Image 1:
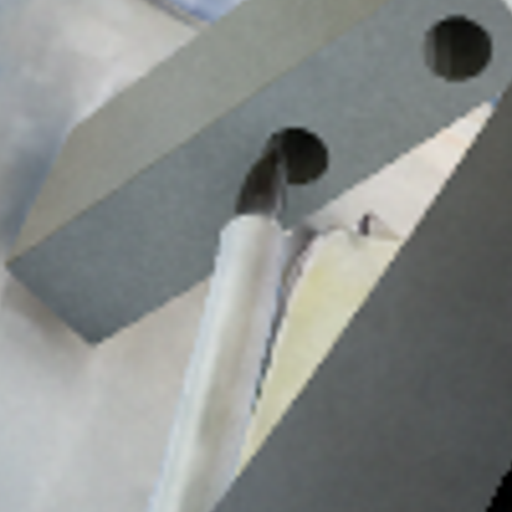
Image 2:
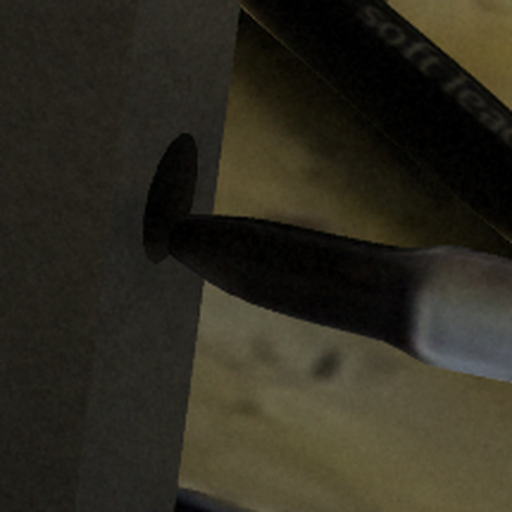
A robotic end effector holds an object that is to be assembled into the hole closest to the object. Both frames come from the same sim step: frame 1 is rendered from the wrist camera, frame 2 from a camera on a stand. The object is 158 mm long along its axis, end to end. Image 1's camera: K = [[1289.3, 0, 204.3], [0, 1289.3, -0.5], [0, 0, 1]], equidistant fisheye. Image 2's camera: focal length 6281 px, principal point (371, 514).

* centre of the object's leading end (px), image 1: (274, 157)
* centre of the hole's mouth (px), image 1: (295, 157)
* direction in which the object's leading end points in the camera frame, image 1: [0.18, -0.44, 0.88]
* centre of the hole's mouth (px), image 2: (170, 199)
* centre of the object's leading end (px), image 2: (173, 234)
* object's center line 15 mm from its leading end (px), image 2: (341, 281)
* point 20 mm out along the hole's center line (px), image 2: (394, 260)
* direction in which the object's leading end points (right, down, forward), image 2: [-0.92, -0.26, 0.30]
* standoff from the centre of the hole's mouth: 1.7 mm
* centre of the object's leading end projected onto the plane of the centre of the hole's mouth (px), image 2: (155, 229)
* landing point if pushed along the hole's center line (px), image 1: (276, 152)

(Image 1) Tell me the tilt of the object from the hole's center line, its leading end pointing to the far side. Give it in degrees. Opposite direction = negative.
1

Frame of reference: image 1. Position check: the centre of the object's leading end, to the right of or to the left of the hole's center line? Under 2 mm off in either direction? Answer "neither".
left

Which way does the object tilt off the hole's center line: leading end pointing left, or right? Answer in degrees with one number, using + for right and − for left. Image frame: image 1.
0

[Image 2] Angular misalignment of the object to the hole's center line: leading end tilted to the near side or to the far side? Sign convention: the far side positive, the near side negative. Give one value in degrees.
1

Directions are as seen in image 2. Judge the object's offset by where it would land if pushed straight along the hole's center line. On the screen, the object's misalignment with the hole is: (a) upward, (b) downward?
(b) downward

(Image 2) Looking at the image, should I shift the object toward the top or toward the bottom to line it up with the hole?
Shift it toward the top of the image.
